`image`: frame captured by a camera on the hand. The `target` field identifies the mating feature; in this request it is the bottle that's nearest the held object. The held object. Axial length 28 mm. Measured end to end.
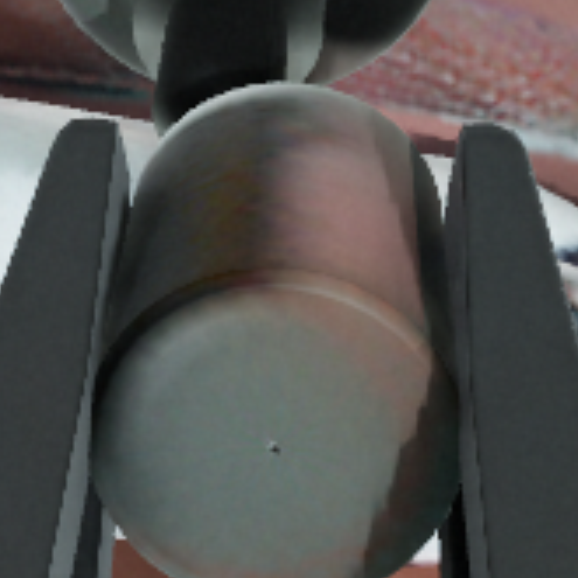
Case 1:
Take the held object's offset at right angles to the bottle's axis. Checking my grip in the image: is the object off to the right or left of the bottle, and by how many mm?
Right, 5.3 mm
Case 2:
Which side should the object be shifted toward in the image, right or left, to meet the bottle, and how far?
Left, 5.3 mm
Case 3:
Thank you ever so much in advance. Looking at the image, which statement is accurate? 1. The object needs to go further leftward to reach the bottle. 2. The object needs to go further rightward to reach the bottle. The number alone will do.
1
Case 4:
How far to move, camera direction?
4.7 mm toward the camera.
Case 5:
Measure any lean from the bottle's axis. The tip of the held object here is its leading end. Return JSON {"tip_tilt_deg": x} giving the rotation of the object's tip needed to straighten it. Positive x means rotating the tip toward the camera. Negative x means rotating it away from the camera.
{"tip_tilt_deg": 9}
